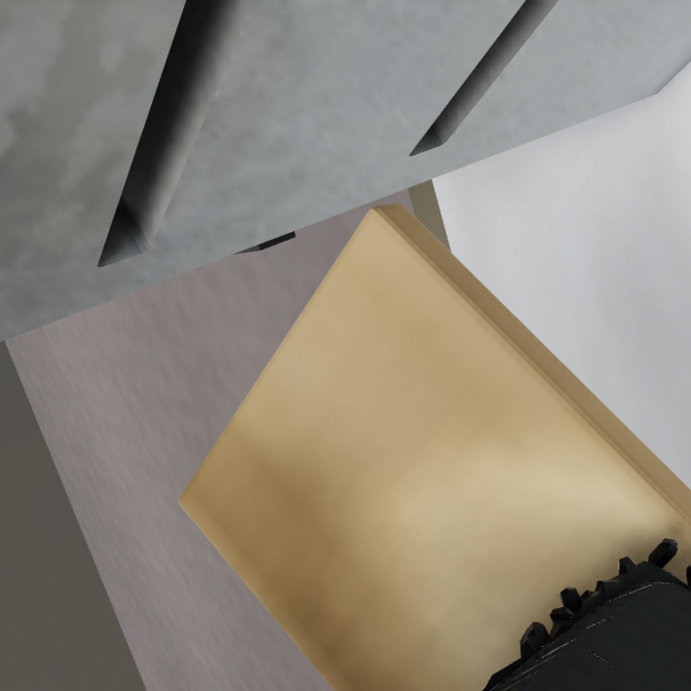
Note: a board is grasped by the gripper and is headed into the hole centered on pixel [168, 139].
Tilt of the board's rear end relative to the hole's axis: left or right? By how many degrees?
12° right
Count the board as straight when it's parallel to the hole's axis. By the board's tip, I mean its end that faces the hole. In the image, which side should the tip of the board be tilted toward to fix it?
Right
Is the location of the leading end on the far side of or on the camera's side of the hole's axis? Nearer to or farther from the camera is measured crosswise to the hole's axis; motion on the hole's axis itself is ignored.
far side
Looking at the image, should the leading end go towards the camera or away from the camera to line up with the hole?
towards
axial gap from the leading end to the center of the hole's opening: 18.0 mm
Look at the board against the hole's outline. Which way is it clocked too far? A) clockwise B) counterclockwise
A
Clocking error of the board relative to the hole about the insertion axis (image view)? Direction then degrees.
CW 23 deg
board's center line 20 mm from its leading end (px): x=397, y=495
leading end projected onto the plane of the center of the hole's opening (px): x=199, y=228
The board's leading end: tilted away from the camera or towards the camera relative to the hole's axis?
away
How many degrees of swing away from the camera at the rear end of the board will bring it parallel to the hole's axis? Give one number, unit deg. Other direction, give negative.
9
